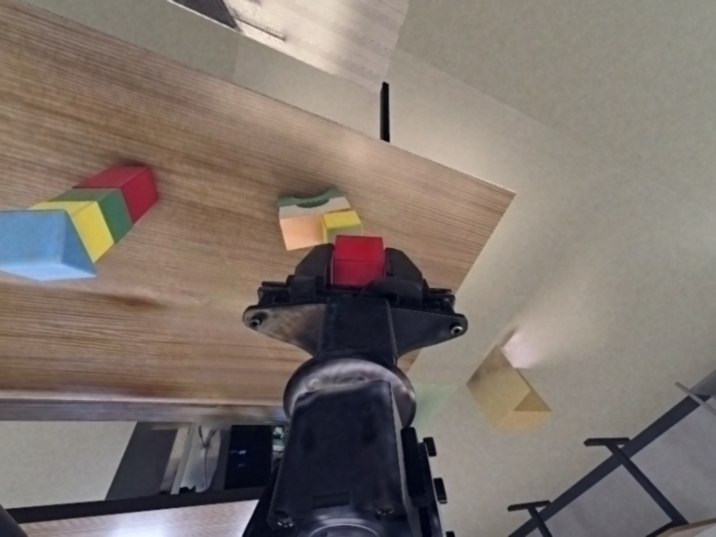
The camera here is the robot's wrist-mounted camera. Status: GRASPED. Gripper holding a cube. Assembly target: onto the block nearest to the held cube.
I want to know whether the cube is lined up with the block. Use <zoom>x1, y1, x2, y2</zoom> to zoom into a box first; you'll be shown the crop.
<zoom>290, 180, 420, 310</zoom>
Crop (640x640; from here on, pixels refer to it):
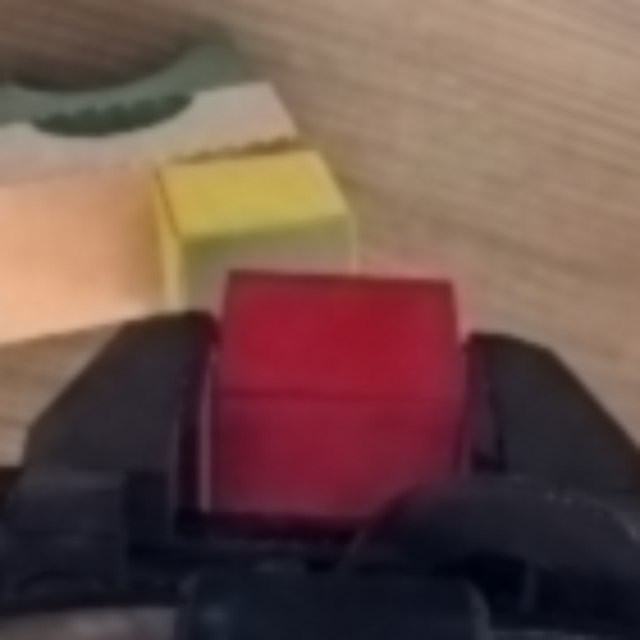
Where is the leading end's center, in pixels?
[335, 362]
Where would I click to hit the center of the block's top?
[272, 310]
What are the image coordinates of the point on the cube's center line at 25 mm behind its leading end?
[333, 469]
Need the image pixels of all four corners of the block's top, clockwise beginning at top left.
[173, 237], [358, 214], [362, 377], [189, 402]
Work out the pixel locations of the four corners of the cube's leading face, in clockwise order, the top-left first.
[226, 266], [455, 277], [435, 450], [224, 440]
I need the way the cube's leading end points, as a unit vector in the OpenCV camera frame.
[0.01, -0.57, 0.82]
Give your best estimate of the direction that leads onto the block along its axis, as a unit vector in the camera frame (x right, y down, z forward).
[-0.22, -0.52, 0.83]
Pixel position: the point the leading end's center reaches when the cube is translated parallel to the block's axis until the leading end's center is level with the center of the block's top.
[287, 256]
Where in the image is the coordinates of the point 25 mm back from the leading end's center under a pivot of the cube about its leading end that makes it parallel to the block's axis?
[379, 458]
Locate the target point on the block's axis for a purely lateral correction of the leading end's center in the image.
[317, 421]
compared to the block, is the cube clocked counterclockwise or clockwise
clockwise
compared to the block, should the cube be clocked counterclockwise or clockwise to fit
counterclockwise
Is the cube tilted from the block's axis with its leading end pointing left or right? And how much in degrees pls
right, 13.2°
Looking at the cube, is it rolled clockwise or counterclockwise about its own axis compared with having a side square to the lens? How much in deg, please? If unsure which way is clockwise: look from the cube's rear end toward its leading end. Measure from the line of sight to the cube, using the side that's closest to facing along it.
clockwise, 2.1°
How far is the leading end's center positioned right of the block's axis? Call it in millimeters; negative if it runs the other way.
+5.7
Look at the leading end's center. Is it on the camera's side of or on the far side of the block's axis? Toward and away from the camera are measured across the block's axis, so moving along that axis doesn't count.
camera's side
